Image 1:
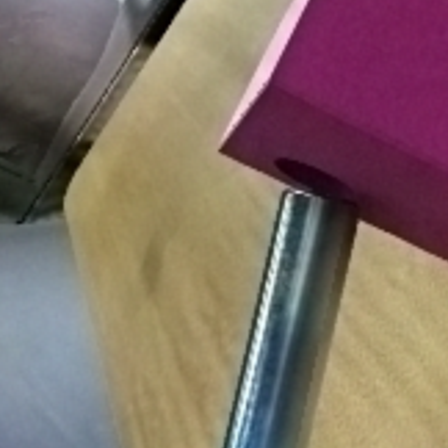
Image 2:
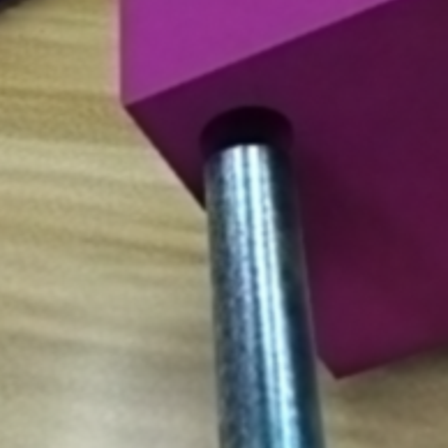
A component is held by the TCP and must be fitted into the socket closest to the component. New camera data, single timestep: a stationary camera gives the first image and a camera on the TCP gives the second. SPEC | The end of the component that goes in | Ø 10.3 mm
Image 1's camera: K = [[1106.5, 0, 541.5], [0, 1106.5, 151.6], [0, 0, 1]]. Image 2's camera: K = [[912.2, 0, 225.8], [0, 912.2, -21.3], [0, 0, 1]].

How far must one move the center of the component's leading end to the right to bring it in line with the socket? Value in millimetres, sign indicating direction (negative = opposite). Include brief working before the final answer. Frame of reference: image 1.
Leading end at [322, 196], socket at [314, 179]
Gap along the axis ≈ 1.4 mm
Pushed straight in, it lands at [327, 186]
Its miss has a component of 14.6 px to the right
Scale that way ≈ 7.86 px/mm
Offset = 14.6 / 7.86 = 1.9 mm
Final answer: -1.9
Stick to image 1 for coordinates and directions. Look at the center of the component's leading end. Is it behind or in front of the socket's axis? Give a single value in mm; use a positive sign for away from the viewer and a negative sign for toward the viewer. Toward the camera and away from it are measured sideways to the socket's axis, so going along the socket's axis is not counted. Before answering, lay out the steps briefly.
Image 1: leading end at [322, 196], socket at [314, 179]
Image 2: leading end at [248, 161], socket at [246, 140]
Let g be the gap along the axis, d the offset away from image 1's camera, and s the offset to the right in image 1
s ≈ 1.9 mm
In image 1 it looks 1.6 mm out along the axis: 0.97 g + 0.24 d = 1.6
In image 2 it looks -0.2 mm across the axis (right is positive): -0.91 d + 0.42 s = -0.2
Solving: g = 1.4 mm, d = 1.1 mm
Final answer: +1.1
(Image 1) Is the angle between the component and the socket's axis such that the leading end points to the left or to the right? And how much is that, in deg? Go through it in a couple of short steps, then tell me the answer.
Leading end at [322, 196]
20 mm back along its center line: [288, 350]
If it were straight, that would be at [255, 340]
The difference has a component of 33.8 px to the right
At about 8.1 px/mm, that's 33.8 / 8.1 = 4.2 mm
Its back end leans asin(4.2 / 20) = 12° that way, so its leading end points to the left
Final answer: left, 12 deg
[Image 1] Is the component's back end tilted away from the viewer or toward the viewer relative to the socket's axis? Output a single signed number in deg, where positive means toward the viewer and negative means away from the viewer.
-10
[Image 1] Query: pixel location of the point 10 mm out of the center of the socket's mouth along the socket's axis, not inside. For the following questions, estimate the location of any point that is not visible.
[281, 249]
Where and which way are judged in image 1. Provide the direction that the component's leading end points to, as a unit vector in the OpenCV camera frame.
[0.19, -0.97, 0.13]
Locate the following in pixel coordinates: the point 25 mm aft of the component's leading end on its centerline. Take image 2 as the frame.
[268, 393]
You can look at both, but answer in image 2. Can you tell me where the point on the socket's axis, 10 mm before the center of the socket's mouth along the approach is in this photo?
[257, 210]
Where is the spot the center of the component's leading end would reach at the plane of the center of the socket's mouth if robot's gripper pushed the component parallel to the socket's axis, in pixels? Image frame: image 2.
[247, 152]
